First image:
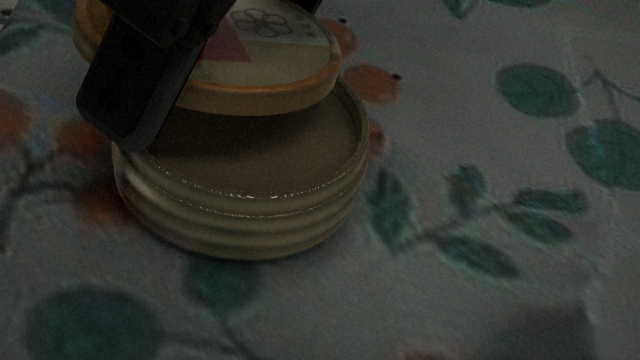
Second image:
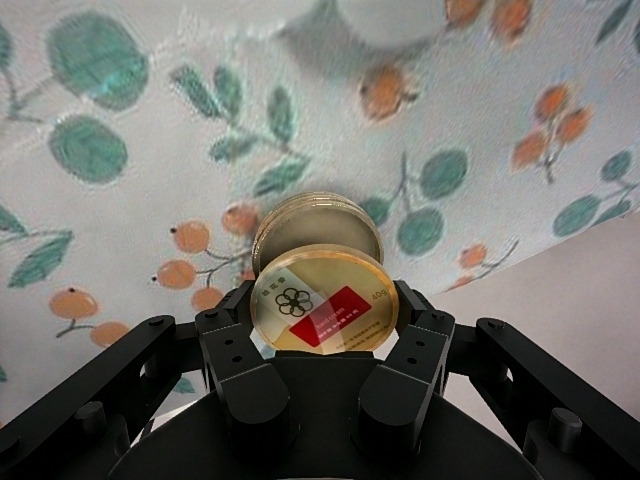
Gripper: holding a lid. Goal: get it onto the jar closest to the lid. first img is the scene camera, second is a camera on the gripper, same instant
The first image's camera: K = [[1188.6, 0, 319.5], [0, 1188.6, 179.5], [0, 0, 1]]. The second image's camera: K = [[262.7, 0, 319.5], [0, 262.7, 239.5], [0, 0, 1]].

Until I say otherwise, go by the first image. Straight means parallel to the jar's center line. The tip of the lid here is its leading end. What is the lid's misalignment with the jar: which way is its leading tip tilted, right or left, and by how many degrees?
Left, 4 degrees
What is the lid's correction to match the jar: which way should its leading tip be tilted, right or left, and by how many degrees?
Right, 4 degrees
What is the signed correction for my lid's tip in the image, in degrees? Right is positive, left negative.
4°
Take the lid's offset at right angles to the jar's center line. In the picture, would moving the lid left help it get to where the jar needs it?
No
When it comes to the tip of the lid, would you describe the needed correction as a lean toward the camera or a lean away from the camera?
Away
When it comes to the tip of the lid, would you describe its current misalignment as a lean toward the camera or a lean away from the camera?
Toward
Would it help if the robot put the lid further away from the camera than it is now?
No
